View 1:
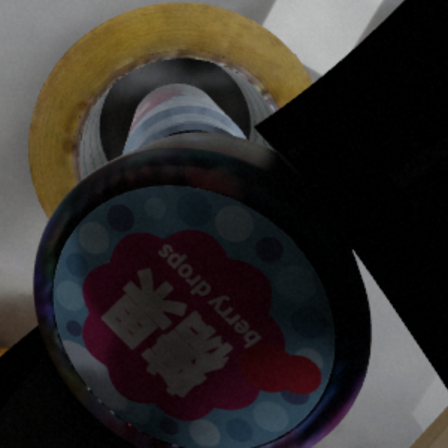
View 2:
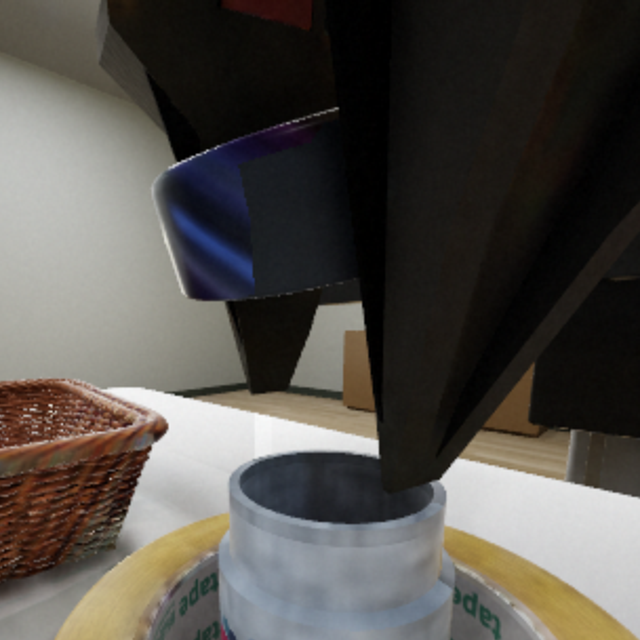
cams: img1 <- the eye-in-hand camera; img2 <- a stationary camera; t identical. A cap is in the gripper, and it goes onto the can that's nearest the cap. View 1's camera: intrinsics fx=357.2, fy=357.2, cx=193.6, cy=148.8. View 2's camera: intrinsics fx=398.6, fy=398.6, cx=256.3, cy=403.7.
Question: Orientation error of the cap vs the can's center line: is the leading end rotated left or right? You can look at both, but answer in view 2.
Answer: right
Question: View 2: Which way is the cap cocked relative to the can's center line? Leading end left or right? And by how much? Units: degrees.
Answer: right, 10 degrees
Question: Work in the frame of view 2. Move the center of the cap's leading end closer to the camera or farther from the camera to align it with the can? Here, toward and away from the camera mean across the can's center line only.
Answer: farther
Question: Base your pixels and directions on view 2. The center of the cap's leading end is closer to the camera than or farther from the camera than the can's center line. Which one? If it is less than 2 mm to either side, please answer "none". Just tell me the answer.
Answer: none
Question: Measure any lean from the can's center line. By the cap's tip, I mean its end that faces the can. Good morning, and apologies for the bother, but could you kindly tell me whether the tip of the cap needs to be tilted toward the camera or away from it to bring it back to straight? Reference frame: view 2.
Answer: Toward
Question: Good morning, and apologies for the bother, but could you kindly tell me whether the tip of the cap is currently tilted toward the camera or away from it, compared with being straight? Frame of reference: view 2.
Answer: Away
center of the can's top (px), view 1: (192, 189)
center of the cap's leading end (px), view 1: (206, 265)
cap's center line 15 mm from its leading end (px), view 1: (185, 315)
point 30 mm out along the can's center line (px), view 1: (205, 245)
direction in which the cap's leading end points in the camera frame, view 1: [0.24, -0.17, 0.95]
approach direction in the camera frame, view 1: [-0.10, -0.30, 0.95]
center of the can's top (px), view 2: (332, 479)
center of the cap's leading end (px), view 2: (320, 256)
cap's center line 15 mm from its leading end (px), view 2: (304, 157)
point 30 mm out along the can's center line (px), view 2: (335, 320)
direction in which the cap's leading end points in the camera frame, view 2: [0.23, 0.87, 0.44]
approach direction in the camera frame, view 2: [0.01, 0.98, 0.18]
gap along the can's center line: 40.8 mm
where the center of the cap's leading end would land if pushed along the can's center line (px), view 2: (316, 480)
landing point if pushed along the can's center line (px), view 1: (187, 180)
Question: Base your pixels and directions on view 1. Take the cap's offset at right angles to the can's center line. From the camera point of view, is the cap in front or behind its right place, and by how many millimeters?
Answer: In front, 2.9 mm
